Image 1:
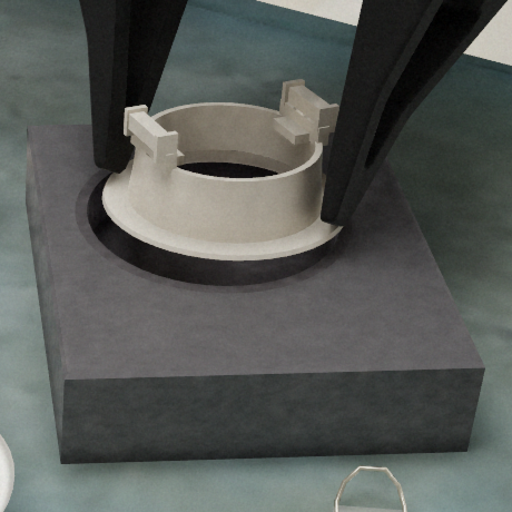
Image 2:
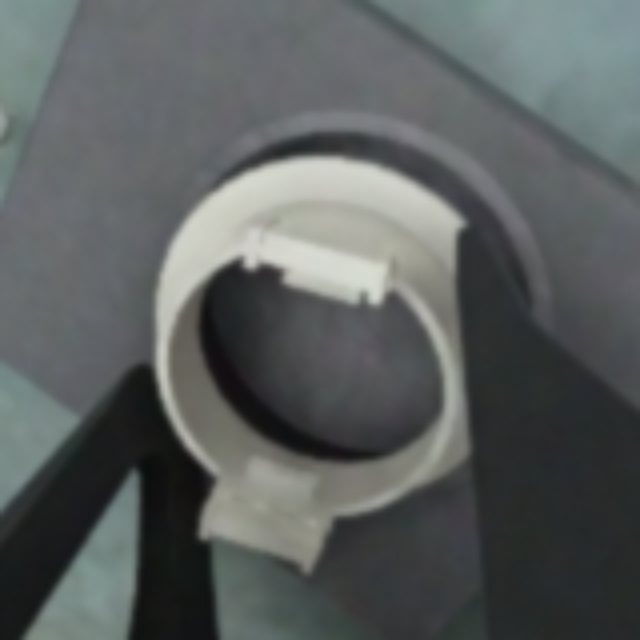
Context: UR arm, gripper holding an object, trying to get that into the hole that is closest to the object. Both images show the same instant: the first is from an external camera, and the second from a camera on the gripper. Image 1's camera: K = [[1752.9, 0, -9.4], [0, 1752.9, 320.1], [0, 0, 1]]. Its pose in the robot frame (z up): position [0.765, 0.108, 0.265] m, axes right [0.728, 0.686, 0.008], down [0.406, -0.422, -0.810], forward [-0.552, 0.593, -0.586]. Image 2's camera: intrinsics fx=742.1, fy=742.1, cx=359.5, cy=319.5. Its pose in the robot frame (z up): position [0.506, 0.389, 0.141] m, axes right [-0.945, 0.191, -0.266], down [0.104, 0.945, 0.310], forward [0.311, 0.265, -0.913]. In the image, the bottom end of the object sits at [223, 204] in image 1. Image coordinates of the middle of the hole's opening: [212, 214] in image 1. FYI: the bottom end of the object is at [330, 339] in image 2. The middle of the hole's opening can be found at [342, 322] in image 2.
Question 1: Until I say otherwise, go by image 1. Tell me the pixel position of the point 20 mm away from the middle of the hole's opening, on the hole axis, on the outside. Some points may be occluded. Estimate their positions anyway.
[219, 146]
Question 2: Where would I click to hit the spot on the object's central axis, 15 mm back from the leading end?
[228, 151]
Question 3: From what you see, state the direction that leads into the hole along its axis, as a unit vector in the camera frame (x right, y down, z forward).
[-0.01, 0.81, 0.59]
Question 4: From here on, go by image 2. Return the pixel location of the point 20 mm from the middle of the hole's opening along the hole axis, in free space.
[303, 364]
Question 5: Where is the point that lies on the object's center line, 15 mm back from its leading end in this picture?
[306, 377]
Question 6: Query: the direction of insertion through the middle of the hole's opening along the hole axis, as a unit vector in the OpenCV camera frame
[0.27, -0.31, 0.91]
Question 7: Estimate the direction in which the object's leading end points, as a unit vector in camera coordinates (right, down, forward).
[0.20, -0.36, 0.91]
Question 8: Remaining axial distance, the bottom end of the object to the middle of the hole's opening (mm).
3 mm
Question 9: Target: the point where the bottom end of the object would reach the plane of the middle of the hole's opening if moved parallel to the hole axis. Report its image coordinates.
[335, 334]
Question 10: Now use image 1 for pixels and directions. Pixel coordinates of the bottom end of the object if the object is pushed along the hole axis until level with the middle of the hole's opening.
[223, 214]
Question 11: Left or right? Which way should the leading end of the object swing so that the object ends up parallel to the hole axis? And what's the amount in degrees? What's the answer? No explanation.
1° left
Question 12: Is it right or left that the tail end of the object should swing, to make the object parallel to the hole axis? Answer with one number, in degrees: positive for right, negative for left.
1
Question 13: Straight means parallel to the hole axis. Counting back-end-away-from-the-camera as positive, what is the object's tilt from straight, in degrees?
5 degrees
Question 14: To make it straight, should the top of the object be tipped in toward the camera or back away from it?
It should be tipped 5 degrees in toward the camera.
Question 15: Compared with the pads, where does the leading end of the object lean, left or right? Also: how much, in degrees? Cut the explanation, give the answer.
0°
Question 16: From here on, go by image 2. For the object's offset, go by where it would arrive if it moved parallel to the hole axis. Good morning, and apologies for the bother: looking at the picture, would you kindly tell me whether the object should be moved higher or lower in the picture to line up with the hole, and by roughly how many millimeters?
Higher, by 2 mm
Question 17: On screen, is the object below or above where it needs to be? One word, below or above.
below
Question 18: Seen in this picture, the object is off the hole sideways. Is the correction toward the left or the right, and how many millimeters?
Toward the right, 1 mm
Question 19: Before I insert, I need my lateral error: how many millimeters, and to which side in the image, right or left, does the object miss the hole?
1 mm, left
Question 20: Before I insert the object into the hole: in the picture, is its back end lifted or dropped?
Dropped
